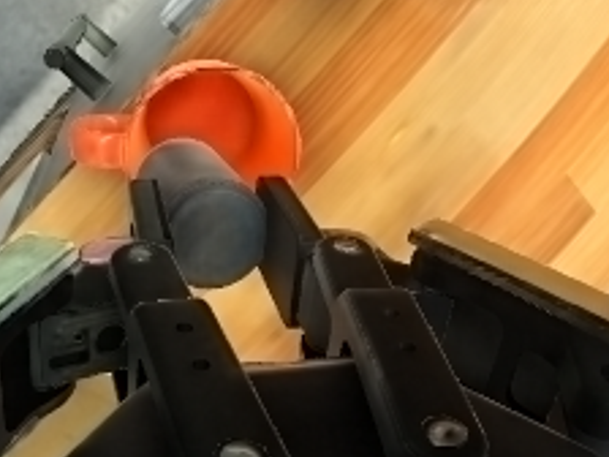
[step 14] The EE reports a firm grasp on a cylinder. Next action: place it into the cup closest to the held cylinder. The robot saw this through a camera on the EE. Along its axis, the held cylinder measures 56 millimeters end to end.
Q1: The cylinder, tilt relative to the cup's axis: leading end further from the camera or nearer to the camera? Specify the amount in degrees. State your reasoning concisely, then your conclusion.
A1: If it were straight, the cylinder would be seen about 20° from end-on
It's seen about 16° from end-on
Its tail end leans 20 - 16 = 4° nearer to the camera, so its leading end points further from the camera
Answer: further, 4°

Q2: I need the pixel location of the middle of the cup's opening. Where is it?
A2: [212, 153]

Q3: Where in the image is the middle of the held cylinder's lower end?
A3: [181, 182]

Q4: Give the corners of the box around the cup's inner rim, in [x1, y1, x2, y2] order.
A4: [128, 70, 294, 231]

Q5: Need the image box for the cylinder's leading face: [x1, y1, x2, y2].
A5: [135, 137, 225, 226]

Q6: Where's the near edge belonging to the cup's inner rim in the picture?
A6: [190, 73]

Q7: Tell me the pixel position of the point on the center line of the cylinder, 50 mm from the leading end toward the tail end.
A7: [212, 233]

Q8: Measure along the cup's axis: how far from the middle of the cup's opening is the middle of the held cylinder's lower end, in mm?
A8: Can't tell exactly at this size: about 8 to 31 mm. A closer look would settle it.

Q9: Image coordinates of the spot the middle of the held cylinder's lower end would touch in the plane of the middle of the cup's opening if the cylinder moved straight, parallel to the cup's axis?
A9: [178, 170]

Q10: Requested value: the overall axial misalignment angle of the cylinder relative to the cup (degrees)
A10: 8°
